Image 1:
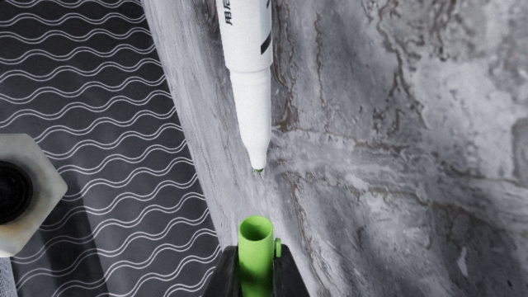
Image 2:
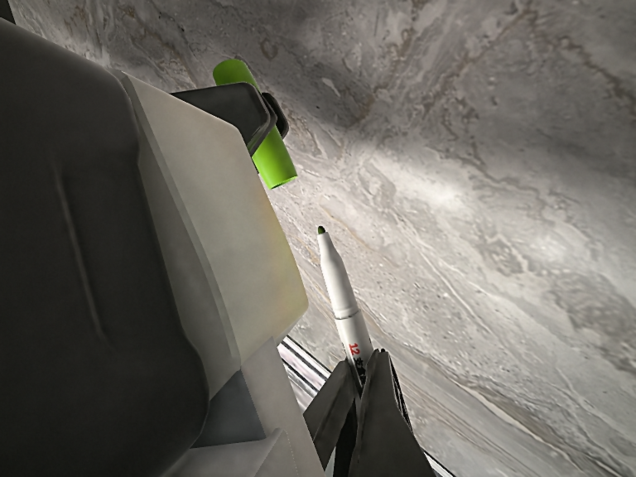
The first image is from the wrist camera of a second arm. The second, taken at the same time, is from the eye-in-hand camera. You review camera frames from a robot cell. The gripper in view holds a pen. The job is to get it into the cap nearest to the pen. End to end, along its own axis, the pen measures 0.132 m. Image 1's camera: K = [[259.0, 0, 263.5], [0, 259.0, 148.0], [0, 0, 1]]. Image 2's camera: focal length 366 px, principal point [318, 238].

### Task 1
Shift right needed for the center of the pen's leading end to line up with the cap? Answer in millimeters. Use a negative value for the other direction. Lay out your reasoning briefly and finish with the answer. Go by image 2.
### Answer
Leading end at [319, 225], cap at [283, 182]
Gap along the axis ≈ 18.5 mm
Pushed straight in, it lands at [296, 176]
Its miss has a component of 14.3 px right
Scale that way ≈ 2.94 px/mm
Offset = 14.3 / 2.94 = 4.9 mm
So: -4.9
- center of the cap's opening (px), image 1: [255, 228]
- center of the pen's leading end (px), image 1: [259, 171]
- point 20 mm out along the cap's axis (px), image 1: [254, 177]
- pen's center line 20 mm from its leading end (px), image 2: [337, 280]
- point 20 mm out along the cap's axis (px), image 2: [309, 235]
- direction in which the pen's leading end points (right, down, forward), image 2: [-0.30, -0.95, -0.08]
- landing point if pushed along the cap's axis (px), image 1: [260, 216]
